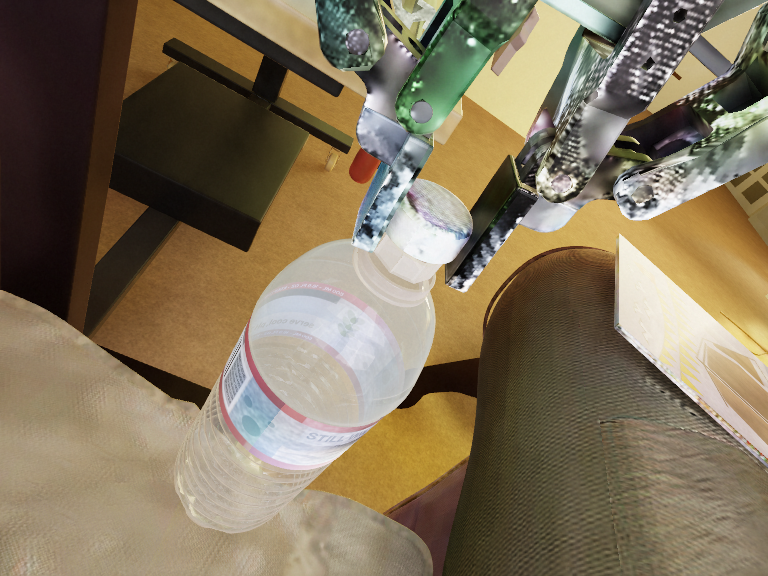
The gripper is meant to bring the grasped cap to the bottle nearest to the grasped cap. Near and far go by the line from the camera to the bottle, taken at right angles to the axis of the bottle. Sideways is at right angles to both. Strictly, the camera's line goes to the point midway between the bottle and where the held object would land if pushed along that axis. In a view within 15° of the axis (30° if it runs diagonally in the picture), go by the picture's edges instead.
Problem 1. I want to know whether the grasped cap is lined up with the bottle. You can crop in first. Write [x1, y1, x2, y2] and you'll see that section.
[360, 180, 470, 290]
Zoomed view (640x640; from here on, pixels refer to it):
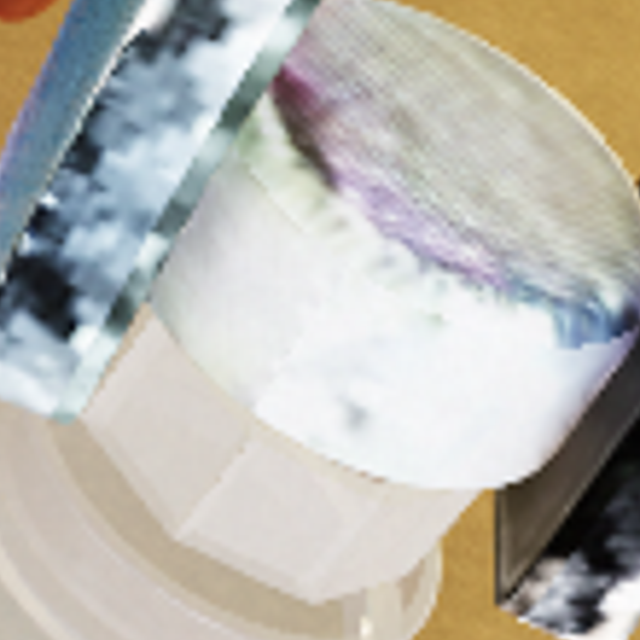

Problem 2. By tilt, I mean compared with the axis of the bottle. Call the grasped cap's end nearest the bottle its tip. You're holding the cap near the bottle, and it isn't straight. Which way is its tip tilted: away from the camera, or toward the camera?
away

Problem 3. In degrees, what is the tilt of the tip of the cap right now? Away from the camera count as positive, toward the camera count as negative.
+2°

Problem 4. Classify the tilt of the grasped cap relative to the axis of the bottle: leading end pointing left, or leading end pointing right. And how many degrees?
Right, 4°

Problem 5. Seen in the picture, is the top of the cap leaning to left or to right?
left

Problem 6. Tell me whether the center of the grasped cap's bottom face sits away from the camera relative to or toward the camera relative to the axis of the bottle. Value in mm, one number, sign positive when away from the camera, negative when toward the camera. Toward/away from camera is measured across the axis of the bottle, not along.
2.5

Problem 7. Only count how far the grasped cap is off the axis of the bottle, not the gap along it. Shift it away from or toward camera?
Toward
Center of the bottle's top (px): (324, 352)
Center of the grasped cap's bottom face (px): (347, 302)
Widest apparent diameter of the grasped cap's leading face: 512 px
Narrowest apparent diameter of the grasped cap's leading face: 275 px
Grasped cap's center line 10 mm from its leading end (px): (441, 160)
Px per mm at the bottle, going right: 19.2
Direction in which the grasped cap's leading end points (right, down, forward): [-0.42, 0.64, 0.64]
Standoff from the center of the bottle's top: 1.7 mm
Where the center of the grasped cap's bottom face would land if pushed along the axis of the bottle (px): (330, 324)
